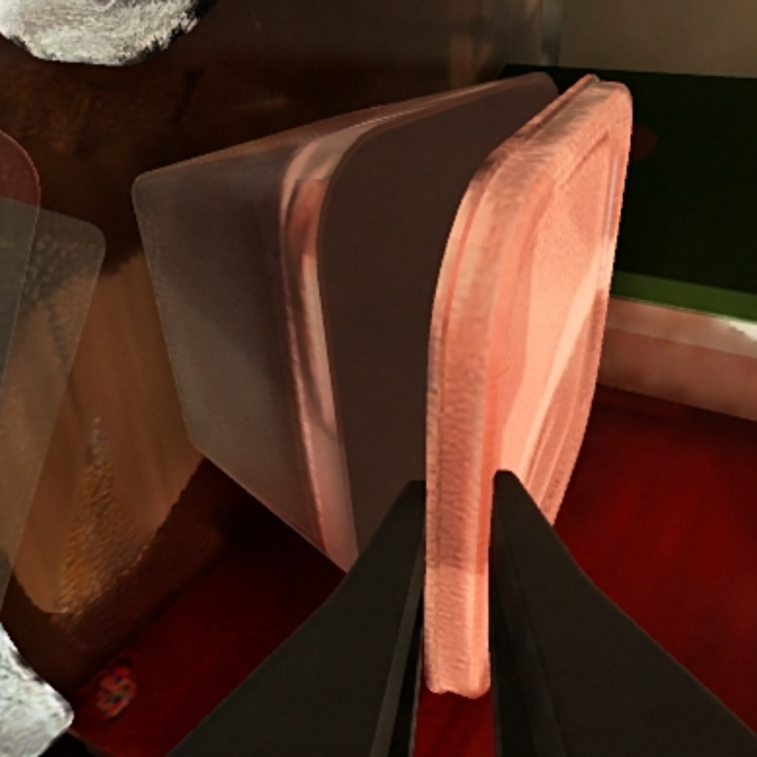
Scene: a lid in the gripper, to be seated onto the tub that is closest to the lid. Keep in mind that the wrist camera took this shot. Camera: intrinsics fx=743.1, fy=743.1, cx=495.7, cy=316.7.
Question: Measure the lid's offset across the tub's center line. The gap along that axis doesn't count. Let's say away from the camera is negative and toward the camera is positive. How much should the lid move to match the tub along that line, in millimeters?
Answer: -4.4 mm
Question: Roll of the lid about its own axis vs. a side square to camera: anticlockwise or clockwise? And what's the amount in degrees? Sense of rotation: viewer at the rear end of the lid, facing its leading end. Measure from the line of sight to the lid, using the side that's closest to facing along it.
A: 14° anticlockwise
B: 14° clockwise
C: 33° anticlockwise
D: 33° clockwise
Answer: C
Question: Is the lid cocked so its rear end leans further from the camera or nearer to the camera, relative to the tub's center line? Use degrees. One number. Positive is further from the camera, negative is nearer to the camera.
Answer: 10
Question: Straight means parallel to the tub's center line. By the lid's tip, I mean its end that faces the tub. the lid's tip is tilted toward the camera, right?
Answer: yes
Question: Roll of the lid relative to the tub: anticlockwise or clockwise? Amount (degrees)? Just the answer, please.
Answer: Anticlockwise, 1°
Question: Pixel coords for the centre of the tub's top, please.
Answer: [475, 315]
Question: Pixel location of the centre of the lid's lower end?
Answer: [525, 357]
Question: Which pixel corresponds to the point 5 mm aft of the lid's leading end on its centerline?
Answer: [548, 362]
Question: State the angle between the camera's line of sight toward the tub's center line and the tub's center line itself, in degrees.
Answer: 64°
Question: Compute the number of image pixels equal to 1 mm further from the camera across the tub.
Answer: 1.9
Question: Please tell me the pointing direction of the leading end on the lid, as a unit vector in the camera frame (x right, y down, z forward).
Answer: [-0.95, -0.19, 0.25]
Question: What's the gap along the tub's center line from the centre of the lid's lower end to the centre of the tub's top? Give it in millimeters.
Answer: 15.9 mm
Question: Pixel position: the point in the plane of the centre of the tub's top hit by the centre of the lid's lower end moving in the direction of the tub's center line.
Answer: [460, 342]
